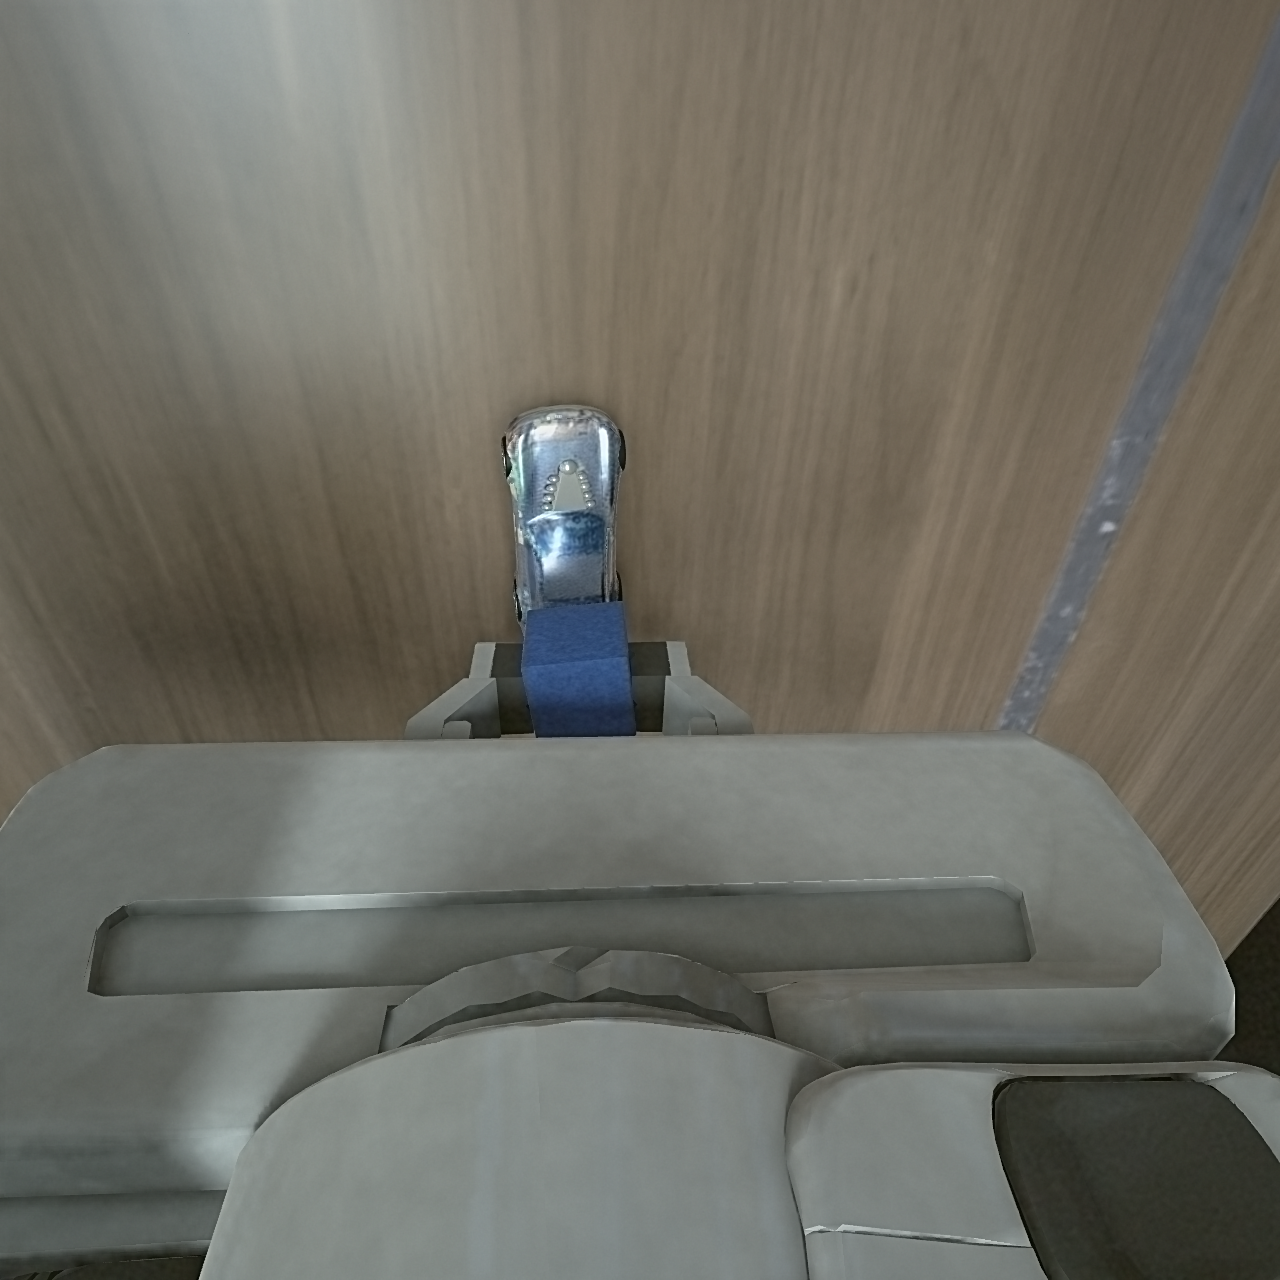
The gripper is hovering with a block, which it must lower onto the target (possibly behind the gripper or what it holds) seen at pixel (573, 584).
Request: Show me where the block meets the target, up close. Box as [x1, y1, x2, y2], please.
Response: [460, 520, 710, 770]
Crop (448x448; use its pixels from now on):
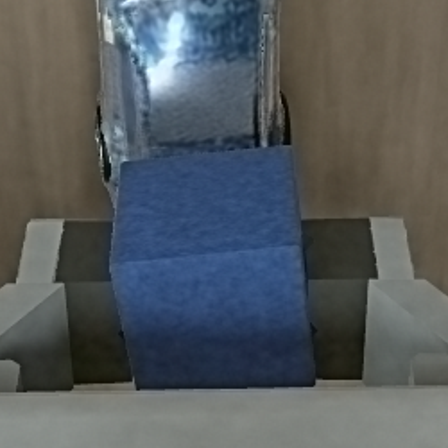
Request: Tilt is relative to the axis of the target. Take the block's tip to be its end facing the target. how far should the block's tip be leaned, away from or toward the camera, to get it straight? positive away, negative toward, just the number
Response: -3.2°
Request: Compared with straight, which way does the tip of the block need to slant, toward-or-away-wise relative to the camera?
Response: Toward the camera
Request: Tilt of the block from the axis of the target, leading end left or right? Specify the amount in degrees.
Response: 8.9 deg right
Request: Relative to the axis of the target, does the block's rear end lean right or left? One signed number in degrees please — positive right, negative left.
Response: -8.9
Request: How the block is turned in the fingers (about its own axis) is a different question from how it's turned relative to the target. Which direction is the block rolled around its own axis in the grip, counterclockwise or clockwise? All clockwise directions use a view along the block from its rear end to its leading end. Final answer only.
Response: counterclockwise
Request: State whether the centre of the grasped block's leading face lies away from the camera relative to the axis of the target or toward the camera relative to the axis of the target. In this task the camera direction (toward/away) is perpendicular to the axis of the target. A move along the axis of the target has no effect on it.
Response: away
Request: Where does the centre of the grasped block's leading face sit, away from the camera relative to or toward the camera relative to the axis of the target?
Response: away
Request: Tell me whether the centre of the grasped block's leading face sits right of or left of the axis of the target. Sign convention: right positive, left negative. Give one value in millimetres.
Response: -2.3
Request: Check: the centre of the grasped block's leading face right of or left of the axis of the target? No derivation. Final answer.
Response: left
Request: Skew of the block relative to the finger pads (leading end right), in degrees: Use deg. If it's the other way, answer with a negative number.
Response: 0.0
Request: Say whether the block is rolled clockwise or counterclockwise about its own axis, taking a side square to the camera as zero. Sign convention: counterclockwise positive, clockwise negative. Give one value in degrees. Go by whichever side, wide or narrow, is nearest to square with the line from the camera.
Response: 7.4
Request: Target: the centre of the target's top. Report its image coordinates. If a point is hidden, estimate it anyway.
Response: [202, 114]
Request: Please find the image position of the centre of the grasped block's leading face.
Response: [216, 221]
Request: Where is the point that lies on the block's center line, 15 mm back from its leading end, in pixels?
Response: [216, 284]
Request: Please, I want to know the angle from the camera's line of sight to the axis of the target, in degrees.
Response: 33.8
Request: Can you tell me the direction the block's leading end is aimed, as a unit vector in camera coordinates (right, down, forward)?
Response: [-0.06, -0.58, 0.81]
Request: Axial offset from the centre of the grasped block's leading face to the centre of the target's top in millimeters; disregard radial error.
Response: 25.9 mm
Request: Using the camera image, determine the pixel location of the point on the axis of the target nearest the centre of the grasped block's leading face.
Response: [229, 208]
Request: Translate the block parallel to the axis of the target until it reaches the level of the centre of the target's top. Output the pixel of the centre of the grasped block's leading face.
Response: [191, 126]
